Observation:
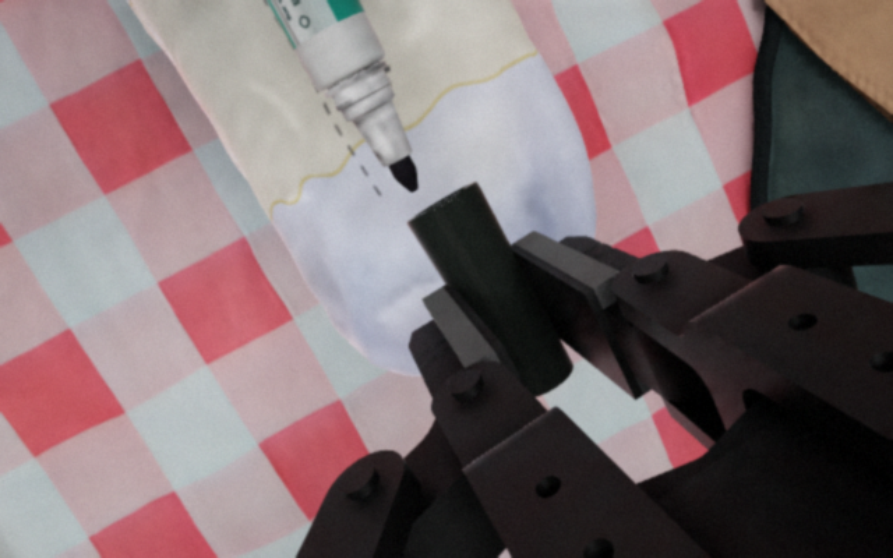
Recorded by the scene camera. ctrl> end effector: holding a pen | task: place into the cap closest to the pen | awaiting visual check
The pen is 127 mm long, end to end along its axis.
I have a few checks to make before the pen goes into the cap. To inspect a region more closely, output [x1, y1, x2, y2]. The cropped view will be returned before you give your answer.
[310, 40, 510, 240]
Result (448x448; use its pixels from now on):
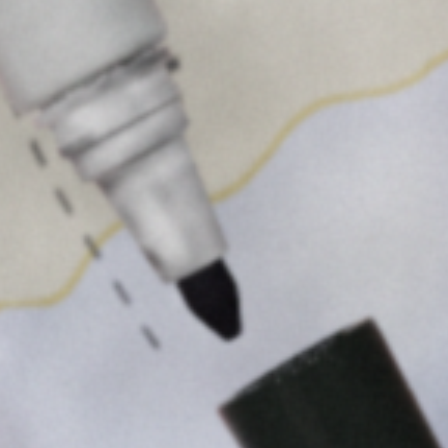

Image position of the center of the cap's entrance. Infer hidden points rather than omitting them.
(292, 361)

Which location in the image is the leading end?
(234, 337)

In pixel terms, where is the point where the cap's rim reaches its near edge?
(294, 363)

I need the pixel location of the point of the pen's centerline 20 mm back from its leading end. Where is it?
(131, 144)

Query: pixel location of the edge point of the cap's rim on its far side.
(290, 359)

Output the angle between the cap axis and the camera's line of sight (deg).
88

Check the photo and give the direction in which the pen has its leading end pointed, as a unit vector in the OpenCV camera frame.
[0.45, 0.83, 0.31]

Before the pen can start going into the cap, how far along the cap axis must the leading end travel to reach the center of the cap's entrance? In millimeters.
4 mm

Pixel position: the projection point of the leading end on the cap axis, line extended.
(267, 318)

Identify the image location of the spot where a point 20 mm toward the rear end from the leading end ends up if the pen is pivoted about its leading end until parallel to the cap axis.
(124, 150)

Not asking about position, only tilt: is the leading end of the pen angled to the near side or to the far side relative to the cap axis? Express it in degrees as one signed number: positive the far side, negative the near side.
+10

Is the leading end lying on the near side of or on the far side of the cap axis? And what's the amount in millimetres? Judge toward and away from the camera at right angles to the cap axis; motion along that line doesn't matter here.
Hard to tell from this view: somewhere between 6 mm to the far side and 34 mm to the far side. I'd look again from closer, or from another side.

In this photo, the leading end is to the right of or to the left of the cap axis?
Left

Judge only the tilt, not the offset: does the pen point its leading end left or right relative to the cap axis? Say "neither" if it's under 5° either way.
neither
